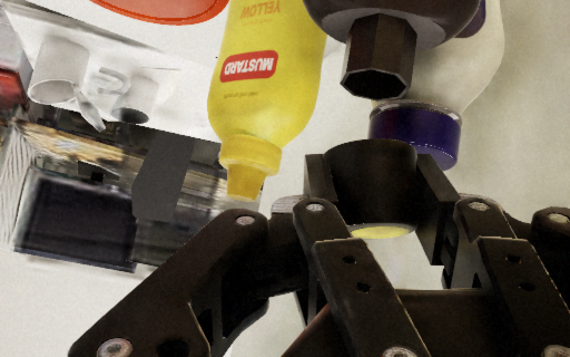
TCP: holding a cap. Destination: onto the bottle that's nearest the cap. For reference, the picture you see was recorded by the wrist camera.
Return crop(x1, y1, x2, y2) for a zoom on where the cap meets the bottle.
crop(190, 0, 490, 300)
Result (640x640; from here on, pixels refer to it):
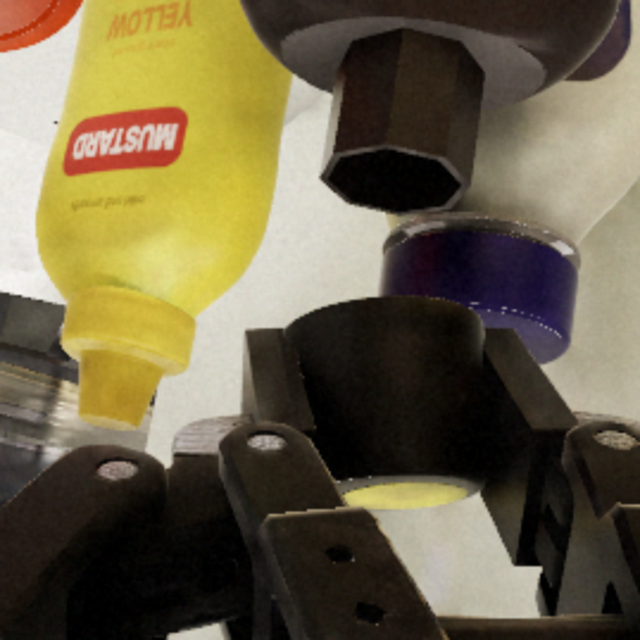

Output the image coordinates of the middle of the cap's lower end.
(380, 333)

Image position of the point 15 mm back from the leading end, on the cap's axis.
(386, 423)

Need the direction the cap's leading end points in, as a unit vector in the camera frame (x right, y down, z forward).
[-0.01, -0.95, 0.31]

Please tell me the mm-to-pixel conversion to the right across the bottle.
5.8

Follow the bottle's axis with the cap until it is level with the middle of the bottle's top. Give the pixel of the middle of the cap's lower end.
(405, 160)

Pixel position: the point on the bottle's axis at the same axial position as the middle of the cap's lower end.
(369, 348)

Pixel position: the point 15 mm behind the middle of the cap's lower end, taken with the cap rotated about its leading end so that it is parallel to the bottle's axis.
(367, 422)

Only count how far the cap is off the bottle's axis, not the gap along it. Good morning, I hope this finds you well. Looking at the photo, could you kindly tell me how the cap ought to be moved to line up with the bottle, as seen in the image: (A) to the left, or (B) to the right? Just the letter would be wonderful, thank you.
A

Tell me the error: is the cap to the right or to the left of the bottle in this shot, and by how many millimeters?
To the right, 1.5 millimeters

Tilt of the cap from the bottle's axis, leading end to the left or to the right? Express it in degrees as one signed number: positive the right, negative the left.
-11.3

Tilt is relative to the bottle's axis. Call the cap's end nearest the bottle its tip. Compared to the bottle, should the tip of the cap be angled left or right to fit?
Right.

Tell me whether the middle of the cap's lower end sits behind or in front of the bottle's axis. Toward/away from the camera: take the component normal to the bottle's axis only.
in front

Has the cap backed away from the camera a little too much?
No

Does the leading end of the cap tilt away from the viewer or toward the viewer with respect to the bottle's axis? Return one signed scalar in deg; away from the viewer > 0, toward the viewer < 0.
1.4

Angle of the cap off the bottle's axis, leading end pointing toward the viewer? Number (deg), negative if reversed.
-1.4
